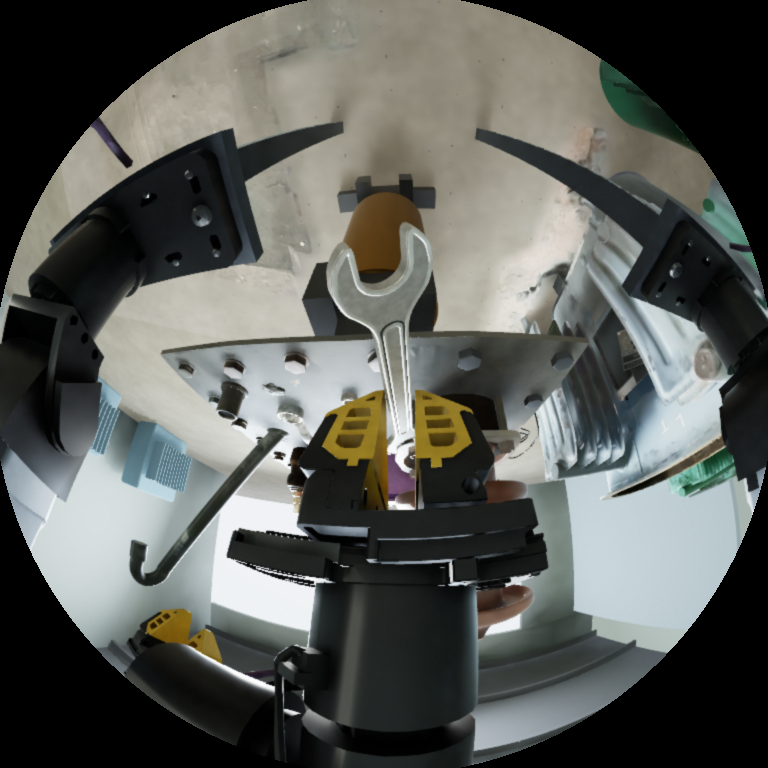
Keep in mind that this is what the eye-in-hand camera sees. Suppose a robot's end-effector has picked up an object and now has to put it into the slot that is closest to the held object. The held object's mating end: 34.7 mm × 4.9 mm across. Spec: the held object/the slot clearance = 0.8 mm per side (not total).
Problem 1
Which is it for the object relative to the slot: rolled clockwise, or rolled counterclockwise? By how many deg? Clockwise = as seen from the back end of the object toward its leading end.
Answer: counterclockwise, 27°

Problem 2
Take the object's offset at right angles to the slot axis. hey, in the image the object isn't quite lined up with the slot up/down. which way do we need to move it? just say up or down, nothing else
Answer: down

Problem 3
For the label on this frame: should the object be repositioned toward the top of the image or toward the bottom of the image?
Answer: Bottom

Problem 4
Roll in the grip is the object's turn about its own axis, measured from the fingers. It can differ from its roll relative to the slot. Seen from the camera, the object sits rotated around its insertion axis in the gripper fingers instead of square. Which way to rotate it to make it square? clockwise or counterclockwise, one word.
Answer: clockwise

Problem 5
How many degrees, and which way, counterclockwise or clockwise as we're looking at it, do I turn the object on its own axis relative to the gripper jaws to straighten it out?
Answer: 27 degrees clockwise

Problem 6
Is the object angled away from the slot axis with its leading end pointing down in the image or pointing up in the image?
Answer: up

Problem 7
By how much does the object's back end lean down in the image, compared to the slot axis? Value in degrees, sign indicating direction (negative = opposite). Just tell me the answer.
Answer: 3

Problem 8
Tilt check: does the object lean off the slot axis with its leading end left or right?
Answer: right

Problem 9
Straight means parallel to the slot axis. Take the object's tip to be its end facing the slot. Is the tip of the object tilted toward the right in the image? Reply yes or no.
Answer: yes

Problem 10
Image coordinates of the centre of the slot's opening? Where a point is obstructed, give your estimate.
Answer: (399, 496)

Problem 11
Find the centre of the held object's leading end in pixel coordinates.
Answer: (404, 445)

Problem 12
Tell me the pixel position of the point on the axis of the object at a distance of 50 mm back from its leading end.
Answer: (402, 423)

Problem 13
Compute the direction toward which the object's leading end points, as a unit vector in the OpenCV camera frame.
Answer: [0.11, 0.49, 0.86]

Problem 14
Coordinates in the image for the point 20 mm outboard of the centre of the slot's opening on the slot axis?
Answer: (399, 493)

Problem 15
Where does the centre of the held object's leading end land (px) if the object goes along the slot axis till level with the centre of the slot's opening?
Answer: (405, 482)

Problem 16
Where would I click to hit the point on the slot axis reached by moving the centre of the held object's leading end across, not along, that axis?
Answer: (395, 467)
